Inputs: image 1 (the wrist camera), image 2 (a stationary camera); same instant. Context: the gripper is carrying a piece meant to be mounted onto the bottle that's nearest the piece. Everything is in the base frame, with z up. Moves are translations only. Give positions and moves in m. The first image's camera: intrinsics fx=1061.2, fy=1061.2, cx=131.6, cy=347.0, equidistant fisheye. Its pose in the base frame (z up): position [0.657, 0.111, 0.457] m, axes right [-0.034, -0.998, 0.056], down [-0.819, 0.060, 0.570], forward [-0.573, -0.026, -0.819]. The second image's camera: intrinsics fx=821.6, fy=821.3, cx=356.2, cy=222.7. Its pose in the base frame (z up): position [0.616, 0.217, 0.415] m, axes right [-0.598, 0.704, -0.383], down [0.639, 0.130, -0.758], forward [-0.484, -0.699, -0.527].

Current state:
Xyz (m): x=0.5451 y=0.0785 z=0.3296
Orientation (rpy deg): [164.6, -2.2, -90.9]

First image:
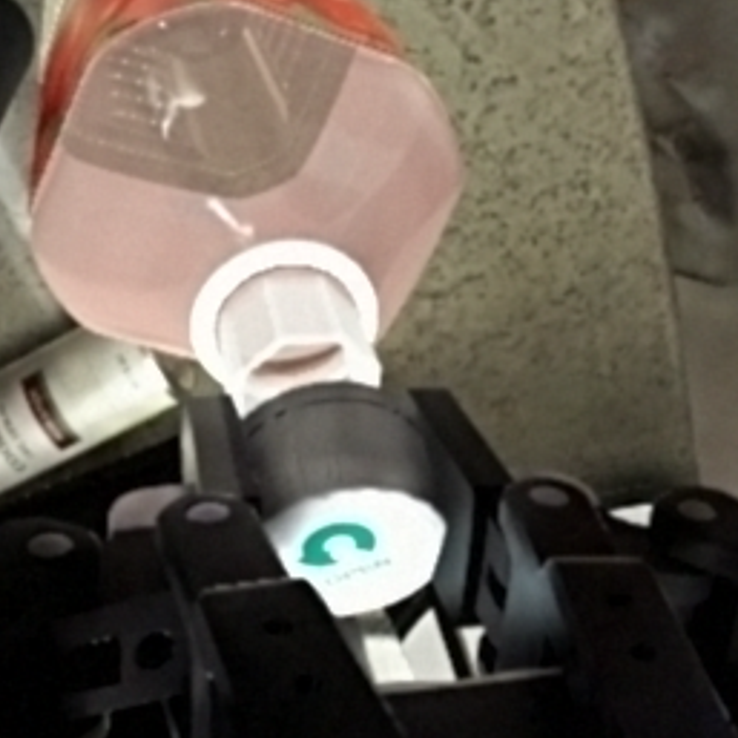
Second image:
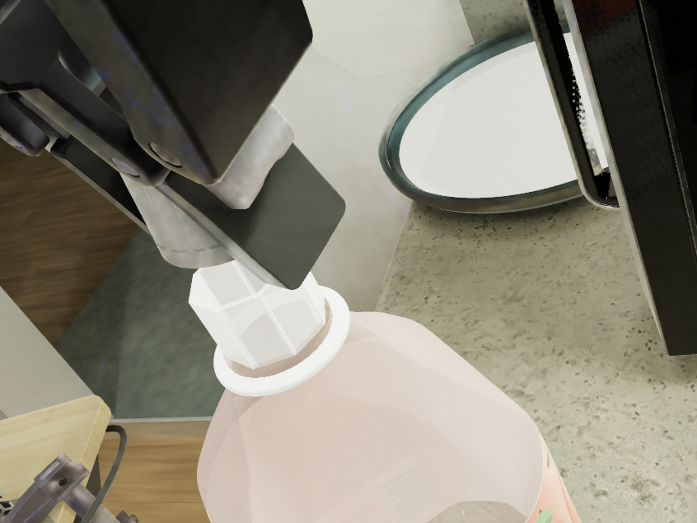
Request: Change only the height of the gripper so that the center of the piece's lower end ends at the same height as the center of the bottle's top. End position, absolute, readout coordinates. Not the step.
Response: x=0.5451 y=0.0785 z=0.3207
